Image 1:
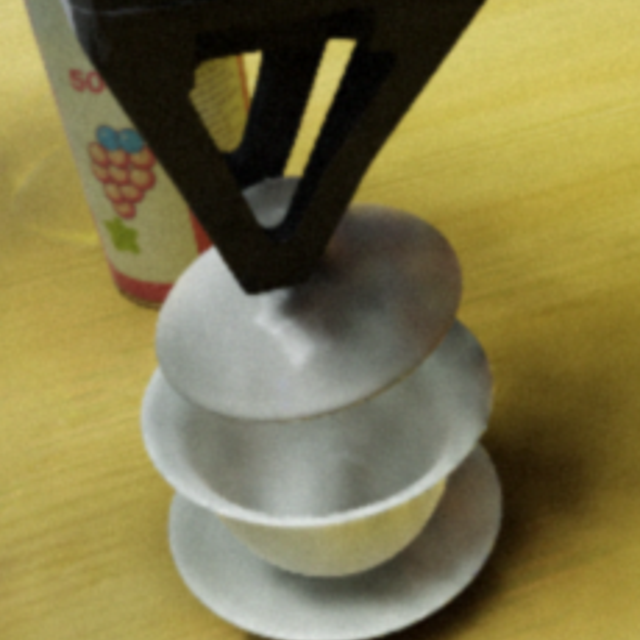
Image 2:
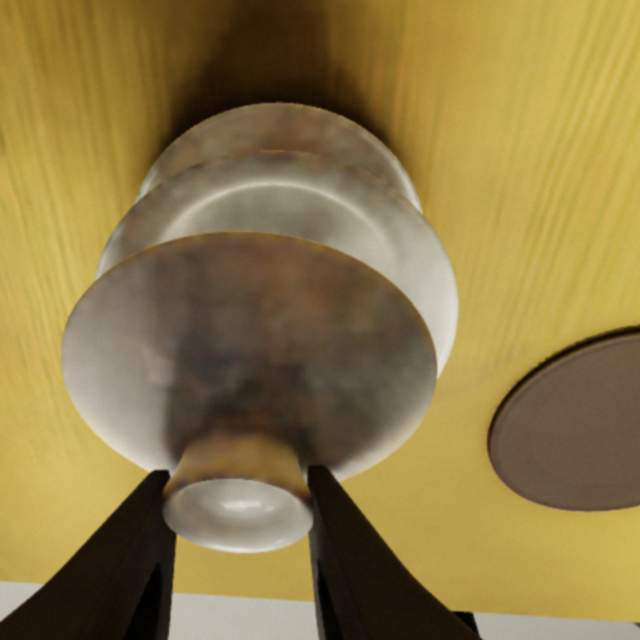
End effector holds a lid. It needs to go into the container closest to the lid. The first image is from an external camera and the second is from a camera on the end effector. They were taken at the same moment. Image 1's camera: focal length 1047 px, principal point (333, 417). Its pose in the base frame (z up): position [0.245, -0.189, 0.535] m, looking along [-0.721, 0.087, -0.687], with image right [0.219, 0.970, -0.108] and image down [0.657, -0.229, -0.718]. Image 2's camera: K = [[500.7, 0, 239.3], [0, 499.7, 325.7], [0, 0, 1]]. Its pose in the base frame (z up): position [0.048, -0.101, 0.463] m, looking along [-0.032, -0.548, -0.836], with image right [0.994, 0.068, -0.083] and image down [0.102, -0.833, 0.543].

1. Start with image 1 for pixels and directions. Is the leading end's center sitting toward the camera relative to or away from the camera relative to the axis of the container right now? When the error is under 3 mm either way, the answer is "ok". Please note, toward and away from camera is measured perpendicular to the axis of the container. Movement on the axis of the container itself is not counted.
Away
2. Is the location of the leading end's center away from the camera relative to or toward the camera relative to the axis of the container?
Away
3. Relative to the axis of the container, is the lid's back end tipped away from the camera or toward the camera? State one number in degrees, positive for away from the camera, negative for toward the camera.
-3
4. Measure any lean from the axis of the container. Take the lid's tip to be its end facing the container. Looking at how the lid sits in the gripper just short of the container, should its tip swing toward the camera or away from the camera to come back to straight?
Its tip should swing 3° toward the camera.
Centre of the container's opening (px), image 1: (315, 390)
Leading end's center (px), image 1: (306, 306)
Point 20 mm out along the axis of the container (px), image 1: (305, 327)
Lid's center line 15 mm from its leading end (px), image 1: (290, 258)
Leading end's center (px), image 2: (245, 387)
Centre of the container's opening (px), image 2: (270, 335)
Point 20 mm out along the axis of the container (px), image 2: (267, 388)
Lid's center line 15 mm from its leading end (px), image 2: (241, 448)
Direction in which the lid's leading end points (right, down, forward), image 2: [0.06, -0.66, 0.75]
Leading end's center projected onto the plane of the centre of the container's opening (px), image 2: (252, 328)
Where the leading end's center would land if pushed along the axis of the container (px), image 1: (317, 377)
